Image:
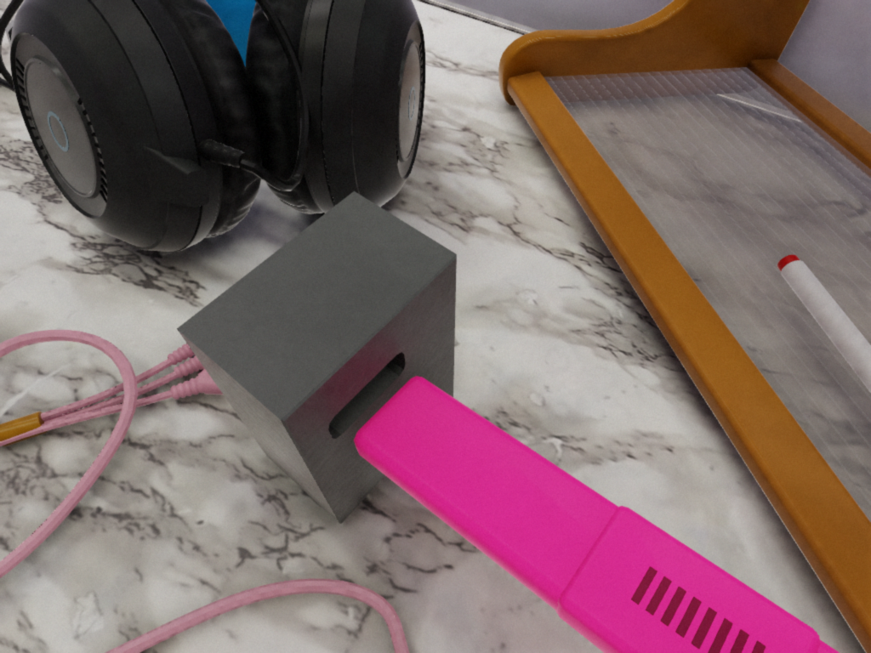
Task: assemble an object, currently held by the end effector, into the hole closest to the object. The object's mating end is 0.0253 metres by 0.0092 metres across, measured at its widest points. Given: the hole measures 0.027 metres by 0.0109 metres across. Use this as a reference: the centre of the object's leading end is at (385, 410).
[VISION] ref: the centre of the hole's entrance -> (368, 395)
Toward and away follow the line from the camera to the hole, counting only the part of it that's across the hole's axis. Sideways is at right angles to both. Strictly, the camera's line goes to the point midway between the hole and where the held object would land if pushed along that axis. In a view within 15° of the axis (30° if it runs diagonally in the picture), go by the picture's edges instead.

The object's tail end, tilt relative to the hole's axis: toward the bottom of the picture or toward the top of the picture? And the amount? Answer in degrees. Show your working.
Leading end at (385, 410)
50 mm back along its center line: (551, 530)
If it were straight, that would be at (547, 538)
The difference has a component of 8.7 px toward the top of the picture
At about 4.56 px/mm, that's 8.7 / 4.56 = 1.9 mm
Its tail end leans asin(1.9 / 50) = 2° that way, so its leading end points toward the bottom of the picture
Final answer: up, 2°
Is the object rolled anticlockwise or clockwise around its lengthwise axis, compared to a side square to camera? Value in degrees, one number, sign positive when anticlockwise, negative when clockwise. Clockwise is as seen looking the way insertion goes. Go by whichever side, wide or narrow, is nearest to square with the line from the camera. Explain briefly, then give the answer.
Across its leading end, its midline runs from (351, 443) to (416, 379)
Square to the camera, that would run from (356, 449) to (412, 372)
So it's rolled about 21° clockwise
Final answer: -21
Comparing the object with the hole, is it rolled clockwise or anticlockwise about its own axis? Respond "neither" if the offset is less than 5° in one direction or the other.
neither
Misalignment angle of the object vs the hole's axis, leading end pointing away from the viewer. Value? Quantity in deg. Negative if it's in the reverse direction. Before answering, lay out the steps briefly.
If it were straight, the object would be seen about 69° from end-on
It's seen about 64° from end-on
Its tail end leans 69 - 64 = 5° toward the viewer, so its leading end points away from the viewer
Final answer: 5
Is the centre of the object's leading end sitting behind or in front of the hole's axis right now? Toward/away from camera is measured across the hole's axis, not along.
behind
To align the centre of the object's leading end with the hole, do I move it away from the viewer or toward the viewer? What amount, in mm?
toward, 6.2 mm
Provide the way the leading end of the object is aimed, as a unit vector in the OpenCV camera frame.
[-0.77, -0.46, 0.45]
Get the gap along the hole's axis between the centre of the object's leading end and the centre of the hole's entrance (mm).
3.6 mm
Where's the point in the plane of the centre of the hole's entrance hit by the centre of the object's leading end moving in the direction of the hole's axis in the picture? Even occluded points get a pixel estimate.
(375, 402)
